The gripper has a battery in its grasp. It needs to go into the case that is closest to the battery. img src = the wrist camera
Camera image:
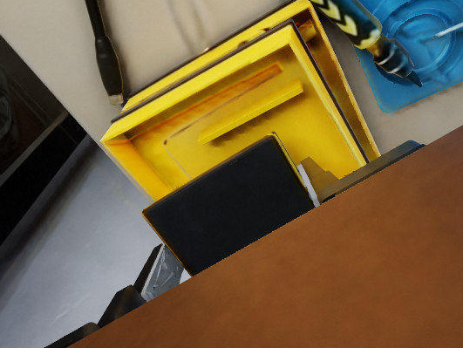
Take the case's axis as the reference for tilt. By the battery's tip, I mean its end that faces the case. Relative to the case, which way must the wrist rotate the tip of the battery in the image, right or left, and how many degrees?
Right, 7.6 degrees
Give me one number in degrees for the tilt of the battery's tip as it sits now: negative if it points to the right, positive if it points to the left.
+7.6°
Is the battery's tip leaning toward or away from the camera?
It's leaning away from the camera.
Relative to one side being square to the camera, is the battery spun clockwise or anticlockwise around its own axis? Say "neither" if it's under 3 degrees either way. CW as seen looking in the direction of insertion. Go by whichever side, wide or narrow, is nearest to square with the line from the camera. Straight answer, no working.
Anticlockwise
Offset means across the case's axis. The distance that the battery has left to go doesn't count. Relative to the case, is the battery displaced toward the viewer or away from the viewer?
Away from the viewer
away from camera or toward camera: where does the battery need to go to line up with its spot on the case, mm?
toward camera, 3 mm
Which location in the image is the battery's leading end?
x=257, y=245
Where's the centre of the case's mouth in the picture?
x=277, y=216
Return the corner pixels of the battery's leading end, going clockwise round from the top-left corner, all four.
x=140, y=210, x=274, y=129, x=362, y=277, x=243, y=338
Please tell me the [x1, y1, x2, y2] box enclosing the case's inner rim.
[104, 32, 422, 324]
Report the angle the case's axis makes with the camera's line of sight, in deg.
40.9
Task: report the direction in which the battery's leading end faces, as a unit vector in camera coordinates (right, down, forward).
[-0.06, -0.38, 0.92]
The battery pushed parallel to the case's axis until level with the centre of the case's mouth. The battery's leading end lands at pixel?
x=258, y=221
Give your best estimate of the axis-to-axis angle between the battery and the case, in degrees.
14.5
